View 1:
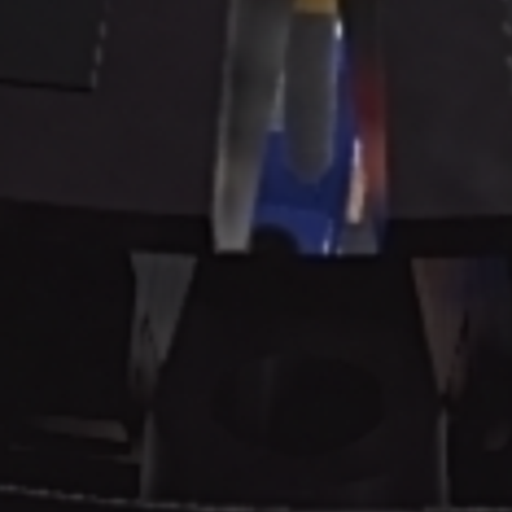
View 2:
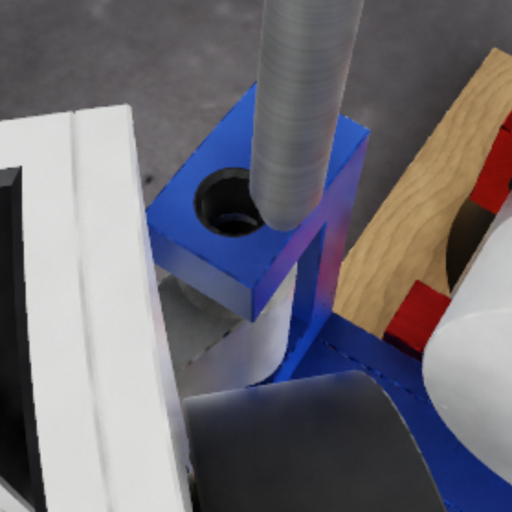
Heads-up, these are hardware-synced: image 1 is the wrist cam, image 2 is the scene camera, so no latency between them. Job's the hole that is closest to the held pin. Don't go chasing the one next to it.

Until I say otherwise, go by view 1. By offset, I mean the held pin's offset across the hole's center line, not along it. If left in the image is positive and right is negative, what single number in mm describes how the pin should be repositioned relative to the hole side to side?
+6 mm
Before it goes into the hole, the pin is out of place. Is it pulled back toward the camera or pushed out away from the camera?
Pushed out
